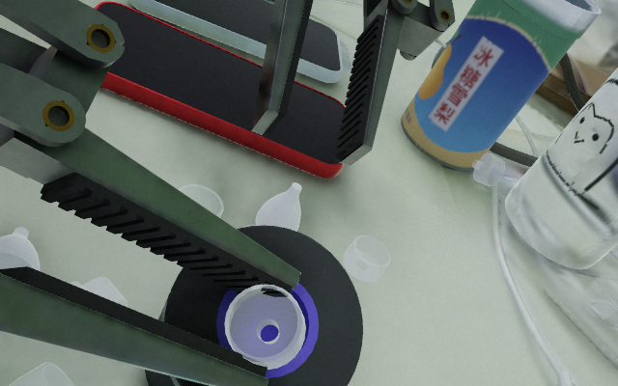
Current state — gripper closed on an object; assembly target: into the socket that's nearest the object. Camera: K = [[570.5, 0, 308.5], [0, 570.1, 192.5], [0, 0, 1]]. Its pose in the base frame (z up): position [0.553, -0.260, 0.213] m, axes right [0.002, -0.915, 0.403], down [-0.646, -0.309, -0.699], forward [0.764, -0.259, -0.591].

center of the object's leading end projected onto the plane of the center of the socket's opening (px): (262, 337)
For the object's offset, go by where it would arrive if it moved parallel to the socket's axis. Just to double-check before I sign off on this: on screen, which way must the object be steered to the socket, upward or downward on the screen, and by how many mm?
Upward, 4.0 mm
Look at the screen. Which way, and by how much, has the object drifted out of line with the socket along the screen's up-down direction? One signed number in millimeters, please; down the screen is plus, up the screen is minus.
+4.0 mm
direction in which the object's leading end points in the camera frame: [0.03, 0.41, 0.91]
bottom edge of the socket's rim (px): (267, 367)
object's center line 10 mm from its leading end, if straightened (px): (278, 331)
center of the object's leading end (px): (270, 334)
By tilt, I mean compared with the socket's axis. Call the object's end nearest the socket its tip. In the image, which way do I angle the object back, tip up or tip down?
Tip up
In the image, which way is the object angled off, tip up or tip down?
Tip down
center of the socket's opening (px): (268, 323)
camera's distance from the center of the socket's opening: 17.1 cm
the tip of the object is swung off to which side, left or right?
right
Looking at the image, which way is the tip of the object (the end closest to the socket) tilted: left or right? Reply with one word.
right
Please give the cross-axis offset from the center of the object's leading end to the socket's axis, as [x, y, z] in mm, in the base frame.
[3.8, -1.0, 2.2]
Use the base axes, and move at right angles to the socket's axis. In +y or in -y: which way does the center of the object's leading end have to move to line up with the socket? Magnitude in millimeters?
1.0 mm -y
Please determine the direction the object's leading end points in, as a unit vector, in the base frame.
[0.44, -0.39, -0.81]
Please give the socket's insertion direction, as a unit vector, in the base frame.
[0.49, -0.07, -0.87]
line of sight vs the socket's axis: 14 deg
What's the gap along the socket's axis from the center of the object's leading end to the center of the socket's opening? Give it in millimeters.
Unclear when looking along the axis: probably 0 to 14 mm. A side view would settle it.
